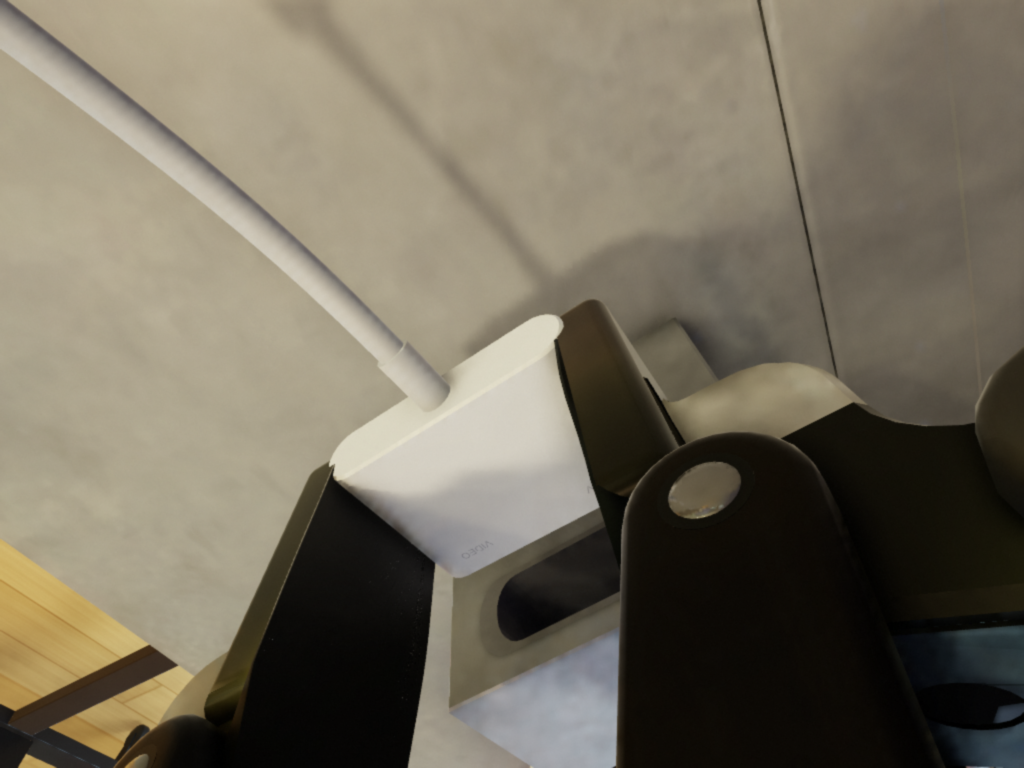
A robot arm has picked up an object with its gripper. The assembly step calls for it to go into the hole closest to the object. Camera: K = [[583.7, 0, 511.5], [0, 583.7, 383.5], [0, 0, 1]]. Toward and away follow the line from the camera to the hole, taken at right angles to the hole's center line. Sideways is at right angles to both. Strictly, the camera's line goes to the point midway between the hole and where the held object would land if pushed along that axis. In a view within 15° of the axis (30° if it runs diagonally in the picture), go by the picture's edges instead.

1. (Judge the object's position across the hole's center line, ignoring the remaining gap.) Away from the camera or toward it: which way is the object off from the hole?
toward
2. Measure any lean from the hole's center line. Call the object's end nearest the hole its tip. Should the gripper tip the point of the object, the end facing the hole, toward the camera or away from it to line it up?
Toward the camera
